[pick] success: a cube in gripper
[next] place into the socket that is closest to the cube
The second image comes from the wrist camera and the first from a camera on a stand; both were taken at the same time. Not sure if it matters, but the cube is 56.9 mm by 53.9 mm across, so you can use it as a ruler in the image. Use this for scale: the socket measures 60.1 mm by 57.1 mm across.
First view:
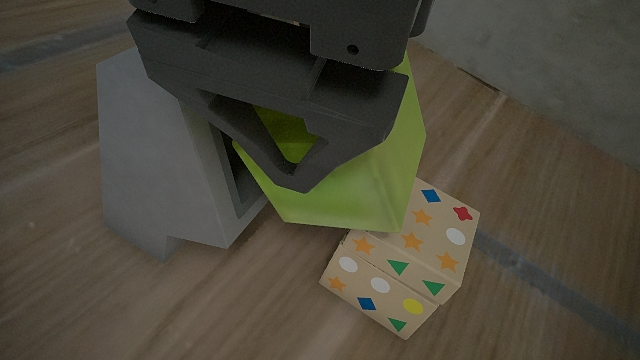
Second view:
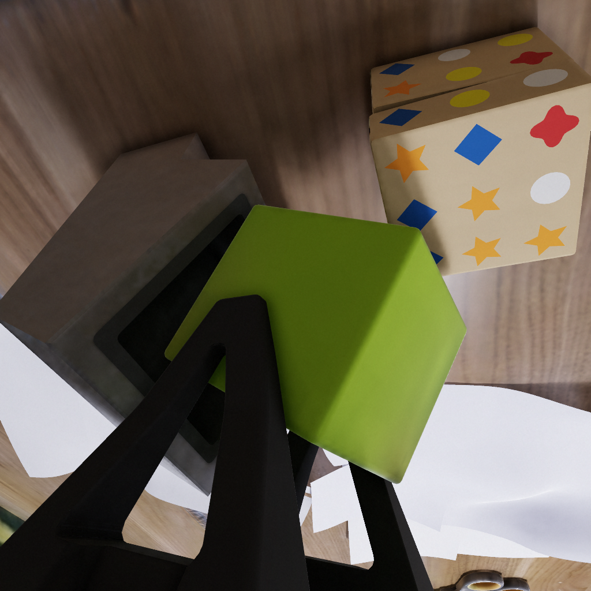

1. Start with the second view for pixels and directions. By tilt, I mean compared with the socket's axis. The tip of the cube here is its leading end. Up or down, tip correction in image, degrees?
Down 4°
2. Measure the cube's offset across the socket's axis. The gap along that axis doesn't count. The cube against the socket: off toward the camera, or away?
away
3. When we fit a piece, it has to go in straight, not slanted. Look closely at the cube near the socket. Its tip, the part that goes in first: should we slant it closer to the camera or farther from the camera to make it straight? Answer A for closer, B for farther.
A
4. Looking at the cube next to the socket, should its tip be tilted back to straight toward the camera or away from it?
Its tip should be tilted back toward the camera.
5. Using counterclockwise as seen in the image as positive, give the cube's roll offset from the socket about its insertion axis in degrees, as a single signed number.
18
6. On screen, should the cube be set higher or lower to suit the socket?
lower
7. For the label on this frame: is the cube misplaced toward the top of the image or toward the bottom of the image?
Top
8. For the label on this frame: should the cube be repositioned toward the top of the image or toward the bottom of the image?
Bottom
